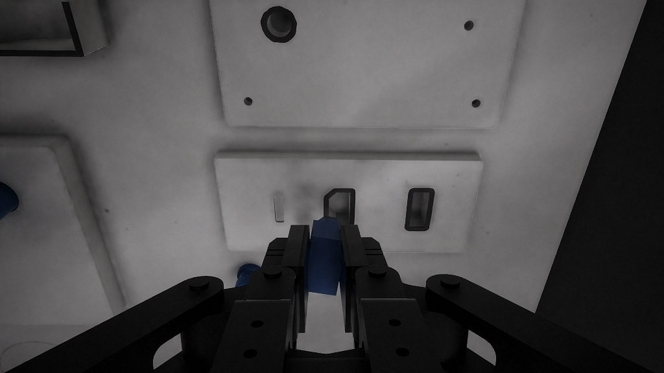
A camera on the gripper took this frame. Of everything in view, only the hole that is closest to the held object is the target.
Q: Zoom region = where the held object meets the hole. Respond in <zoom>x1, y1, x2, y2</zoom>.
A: <zoom>250, 130, 410, 290</zoom>
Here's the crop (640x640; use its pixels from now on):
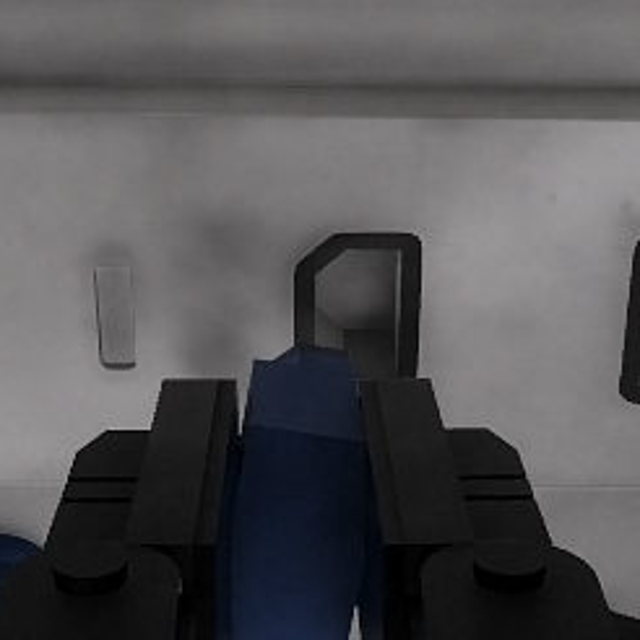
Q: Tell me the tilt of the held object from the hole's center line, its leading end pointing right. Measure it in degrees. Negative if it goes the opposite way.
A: -1
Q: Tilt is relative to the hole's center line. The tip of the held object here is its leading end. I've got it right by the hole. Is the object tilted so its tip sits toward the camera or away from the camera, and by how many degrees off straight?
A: Tip away from the camera, 15°
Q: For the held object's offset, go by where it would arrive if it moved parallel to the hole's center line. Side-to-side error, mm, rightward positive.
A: -6 mm
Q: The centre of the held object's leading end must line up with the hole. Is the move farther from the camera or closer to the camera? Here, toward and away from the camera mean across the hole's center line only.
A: Farther
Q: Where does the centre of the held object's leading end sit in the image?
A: [296, 425]
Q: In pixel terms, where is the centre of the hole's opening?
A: [357, 318]
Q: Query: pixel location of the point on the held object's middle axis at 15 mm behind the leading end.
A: [297, 488]
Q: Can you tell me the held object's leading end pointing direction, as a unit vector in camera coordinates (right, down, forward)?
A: [-0.02, -0.28, 0.96]
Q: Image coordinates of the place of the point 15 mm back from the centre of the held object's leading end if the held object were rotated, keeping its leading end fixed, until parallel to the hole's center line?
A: [293, 523]
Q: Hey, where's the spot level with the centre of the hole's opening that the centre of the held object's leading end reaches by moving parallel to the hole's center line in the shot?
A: [301, 295]
